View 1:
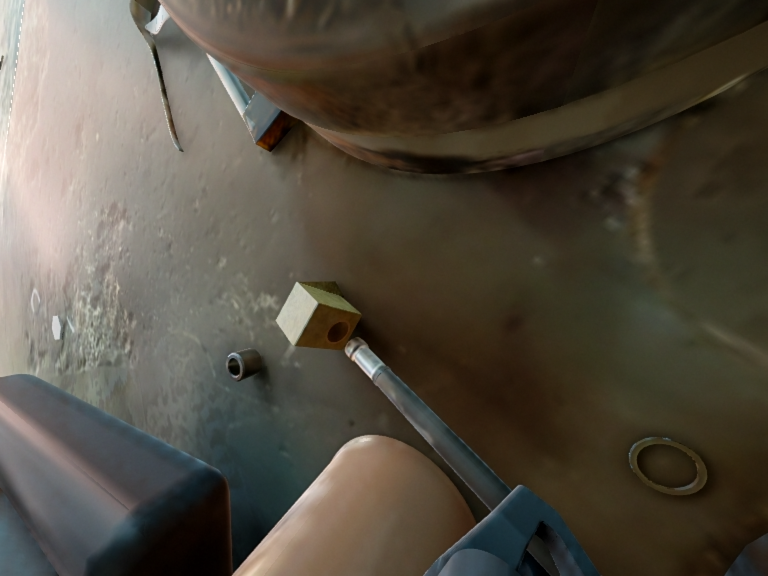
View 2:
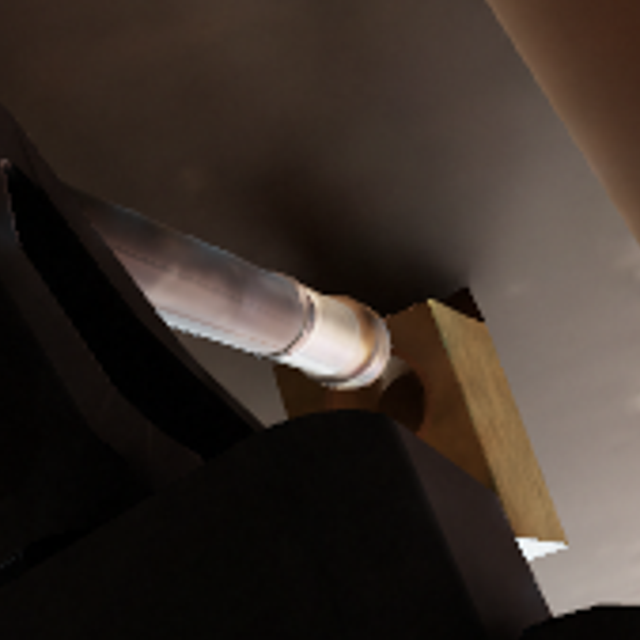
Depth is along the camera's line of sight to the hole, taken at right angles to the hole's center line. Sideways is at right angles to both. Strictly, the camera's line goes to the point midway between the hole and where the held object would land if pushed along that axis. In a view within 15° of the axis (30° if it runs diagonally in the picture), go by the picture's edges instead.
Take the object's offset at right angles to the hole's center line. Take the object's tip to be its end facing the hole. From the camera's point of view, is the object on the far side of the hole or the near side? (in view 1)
The far side

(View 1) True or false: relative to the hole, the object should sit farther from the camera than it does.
False

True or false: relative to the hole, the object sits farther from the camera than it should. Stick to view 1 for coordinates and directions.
True
